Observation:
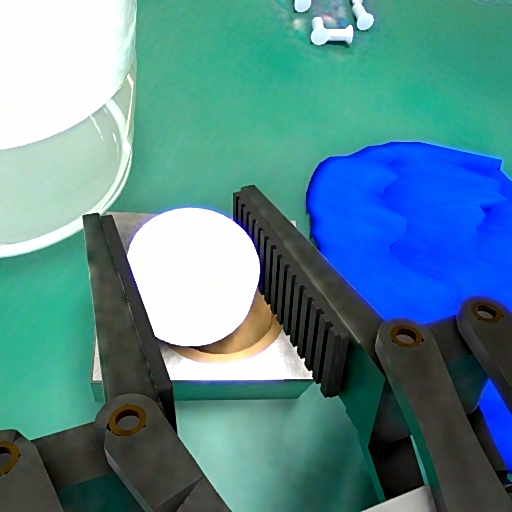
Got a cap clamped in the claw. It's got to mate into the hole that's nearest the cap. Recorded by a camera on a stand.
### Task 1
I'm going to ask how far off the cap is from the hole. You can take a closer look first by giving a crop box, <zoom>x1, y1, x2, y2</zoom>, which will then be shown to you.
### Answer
<zoom>60, 140, 340, 420</zoom>
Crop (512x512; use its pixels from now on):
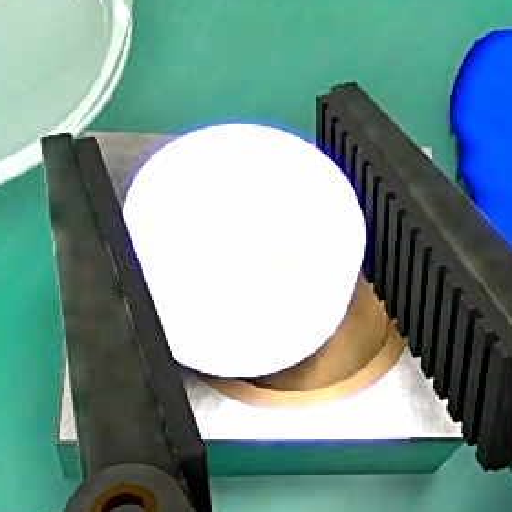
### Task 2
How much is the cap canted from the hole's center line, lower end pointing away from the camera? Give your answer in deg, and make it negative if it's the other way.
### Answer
-1
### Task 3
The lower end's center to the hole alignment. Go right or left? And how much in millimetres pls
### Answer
8 mm right
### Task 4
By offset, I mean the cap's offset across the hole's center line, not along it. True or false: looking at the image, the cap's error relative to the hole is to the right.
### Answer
False
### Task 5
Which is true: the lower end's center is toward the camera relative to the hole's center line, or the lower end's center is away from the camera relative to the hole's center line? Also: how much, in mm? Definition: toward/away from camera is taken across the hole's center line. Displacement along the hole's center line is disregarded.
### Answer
3 mm toward
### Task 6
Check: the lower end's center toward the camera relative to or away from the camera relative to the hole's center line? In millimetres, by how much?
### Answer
3 mm toward
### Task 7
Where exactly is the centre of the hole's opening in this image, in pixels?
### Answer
(289, 284)
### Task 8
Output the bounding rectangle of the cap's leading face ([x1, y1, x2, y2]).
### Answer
[121, 174, 349, 379]
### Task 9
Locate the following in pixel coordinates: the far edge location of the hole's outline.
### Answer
(310, 190)
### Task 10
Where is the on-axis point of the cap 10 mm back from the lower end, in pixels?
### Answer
(243, 241)
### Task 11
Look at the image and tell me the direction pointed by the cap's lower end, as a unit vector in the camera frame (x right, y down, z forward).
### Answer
[-0.18, 0.49, 0.85]
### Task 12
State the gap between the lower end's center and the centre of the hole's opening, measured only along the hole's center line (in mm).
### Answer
6
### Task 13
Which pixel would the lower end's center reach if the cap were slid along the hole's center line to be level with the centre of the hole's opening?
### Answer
(235, 286)
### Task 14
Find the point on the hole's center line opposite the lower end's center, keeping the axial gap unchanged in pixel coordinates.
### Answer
(293, 269)
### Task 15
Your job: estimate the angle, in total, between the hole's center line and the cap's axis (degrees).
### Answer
1
